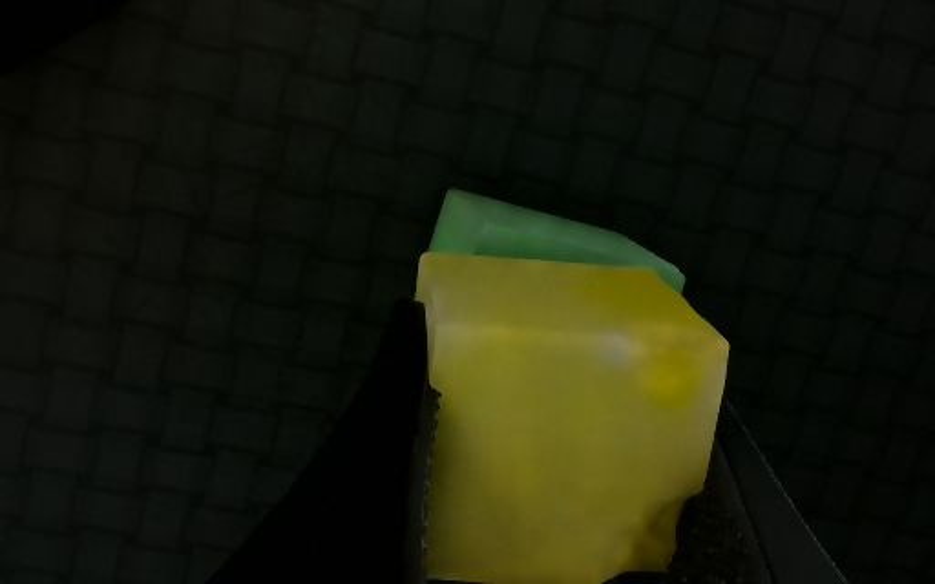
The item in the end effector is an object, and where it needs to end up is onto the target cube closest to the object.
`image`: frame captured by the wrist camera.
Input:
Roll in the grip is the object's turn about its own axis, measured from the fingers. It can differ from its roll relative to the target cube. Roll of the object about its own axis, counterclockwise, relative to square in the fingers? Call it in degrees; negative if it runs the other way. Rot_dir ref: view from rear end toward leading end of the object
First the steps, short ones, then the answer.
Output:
Across its leading end, its midline runs from (410, 356) to (638, 371)
Square in the fingers, that would run from (414, 335) to (632, 391)
So it's rolled about 11° counterclockwise
Final answer: 11
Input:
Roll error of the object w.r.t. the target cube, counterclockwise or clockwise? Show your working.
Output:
Across its leading end, its midline runs from (410, 356) to (638, 371)
Matched to the target cube, that would run from (414, 334) to (632, 392)
So it's rolled about 12° counterclockwise
Final answer: counterclockwise
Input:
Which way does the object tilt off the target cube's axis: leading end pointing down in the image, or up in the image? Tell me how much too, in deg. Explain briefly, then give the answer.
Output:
Leading end at (525, 364)
30 mm back along its center line: (558, 448)
If it were straight, that would be at (576, 442)
The difference has a component of 5.0 px down in the image
At about 7.53 px/mm, that's 5.0 / 7.53 = 0.7 mm
Its rear end leans asin(0.7 / 30) = 1° that way, so its leading end points up in the image
Final answer: up, 1°
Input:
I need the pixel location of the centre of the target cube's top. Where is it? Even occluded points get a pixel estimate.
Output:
(555, 350)
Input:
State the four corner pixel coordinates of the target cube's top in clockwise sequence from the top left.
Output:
(483, 218), (691, 276), (621, 471), (419, 424)
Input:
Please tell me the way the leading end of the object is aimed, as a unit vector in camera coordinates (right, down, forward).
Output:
[-0.08, -0.28, 0.96]
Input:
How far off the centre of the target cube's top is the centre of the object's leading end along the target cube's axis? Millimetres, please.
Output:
4.0 mm
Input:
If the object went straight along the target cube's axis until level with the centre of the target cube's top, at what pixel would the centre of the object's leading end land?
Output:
(520, 355)
